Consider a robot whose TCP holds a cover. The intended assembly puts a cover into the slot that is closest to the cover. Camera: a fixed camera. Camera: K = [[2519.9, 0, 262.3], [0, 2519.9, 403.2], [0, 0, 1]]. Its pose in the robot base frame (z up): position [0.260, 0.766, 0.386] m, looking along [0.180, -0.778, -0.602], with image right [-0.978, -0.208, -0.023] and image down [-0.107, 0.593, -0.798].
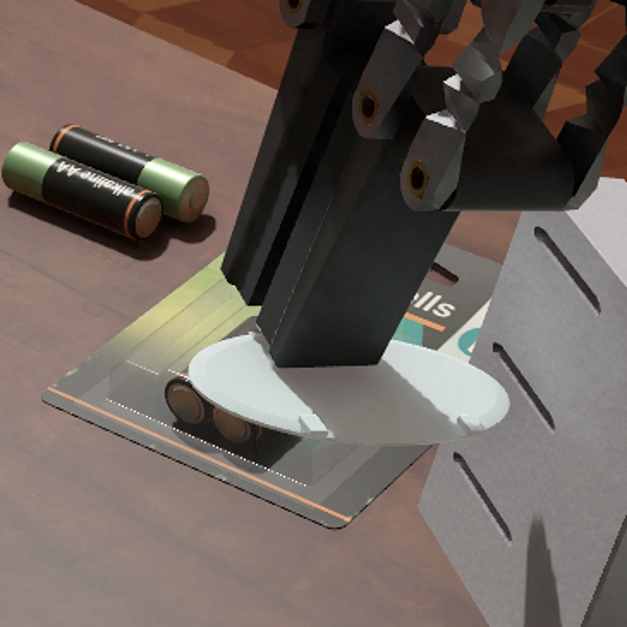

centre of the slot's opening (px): (523, 385)
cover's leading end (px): (501, 387)
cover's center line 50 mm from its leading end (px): (282, 385)
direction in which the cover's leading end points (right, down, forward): [0.87, 0.00, 0.50]
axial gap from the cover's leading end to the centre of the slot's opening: 6 mm
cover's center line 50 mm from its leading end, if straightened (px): (269, 378)
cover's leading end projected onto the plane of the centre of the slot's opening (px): (528, 388)
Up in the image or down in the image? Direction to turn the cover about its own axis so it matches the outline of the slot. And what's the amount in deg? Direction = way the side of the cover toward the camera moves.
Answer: down, 1°
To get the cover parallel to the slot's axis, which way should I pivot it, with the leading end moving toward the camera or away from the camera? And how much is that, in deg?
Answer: toward, 6°
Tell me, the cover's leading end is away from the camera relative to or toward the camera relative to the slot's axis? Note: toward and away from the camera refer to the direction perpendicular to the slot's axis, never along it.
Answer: toward
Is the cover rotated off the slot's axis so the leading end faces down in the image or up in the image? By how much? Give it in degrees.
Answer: up, 2°
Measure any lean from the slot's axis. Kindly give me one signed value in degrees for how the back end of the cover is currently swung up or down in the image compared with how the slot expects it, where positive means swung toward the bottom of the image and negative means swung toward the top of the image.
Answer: +2°
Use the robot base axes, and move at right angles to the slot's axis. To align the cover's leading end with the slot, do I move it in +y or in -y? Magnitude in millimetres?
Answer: -y, 2 mm
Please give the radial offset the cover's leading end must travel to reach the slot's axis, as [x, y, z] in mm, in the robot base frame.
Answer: [1.2, -1.6, -0.6]
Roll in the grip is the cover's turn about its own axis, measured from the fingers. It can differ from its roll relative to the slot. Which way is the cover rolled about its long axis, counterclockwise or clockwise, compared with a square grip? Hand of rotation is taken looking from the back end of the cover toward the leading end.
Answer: counterclockwise
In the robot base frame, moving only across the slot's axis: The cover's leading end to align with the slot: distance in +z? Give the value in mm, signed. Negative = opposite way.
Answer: -1
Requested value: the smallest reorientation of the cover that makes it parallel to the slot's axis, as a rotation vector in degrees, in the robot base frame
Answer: [0, 3, -6]
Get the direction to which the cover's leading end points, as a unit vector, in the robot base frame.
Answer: [-0.76, -0.57, -0.32]
